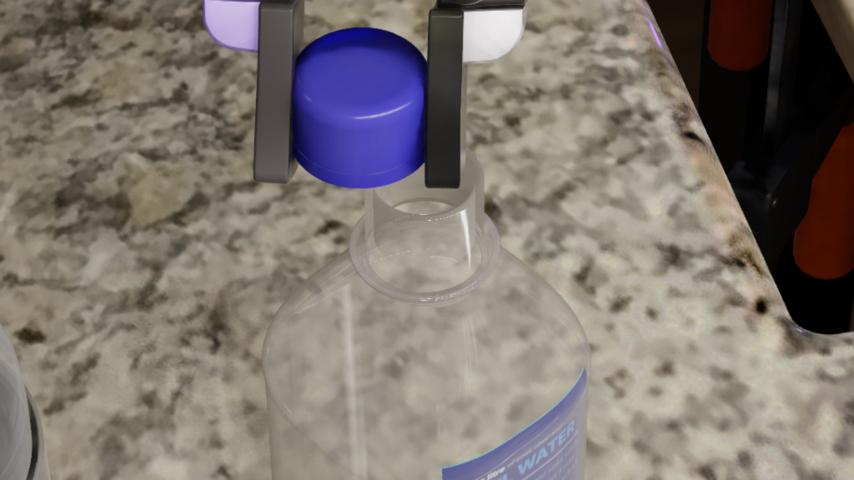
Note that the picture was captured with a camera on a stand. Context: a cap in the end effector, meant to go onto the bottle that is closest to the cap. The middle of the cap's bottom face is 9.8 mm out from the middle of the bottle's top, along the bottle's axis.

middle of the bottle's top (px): (424, 177)
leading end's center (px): (362, 138)
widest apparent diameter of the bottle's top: 121 px
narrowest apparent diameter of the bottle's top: 86 px
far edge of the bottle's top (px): (422, 134)
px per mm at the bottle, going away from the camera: 3.4
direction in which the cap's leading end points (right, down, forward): [0.01, 0.69, 0.73]
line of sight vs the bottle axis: 45 degrees
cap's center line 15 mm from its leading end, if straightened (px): (360, 85)
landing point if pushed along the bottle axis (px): (363, 171)
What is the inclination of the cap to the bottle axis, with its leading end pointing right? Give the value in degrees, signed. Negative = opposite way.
0
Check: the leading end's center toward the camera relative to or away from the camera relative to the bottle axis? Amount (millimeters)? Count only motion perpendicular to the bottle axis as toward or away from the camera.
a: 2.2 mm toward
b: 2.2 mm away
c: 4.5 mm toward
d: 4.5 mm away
b
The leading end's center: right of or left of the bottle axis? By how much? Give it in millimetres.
left, 12.6 mm
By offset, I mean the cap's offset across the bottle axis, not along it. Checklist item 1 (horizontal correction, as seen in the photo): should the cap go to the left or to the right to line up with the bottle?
Right
